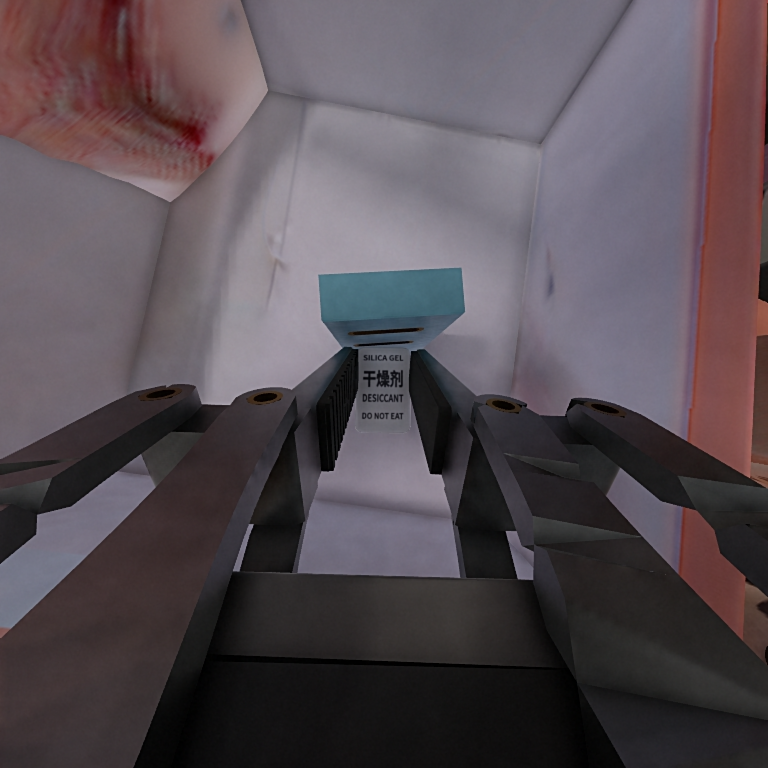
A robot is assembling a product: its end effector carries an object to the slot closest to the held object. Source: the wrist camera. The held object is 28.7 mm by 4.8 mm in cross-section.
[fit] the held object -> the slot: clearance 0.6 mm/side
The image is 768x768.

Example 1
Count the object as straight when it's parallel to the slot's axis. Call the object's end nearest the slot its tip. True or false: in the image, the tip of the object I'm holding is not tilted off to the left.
True

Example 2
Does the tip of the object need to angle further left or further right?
Further left

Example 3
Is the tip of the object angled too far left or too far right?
Too far right

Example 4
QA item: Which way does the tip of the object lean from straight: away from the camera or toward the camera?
The tip leans 6.9° away from the camera.
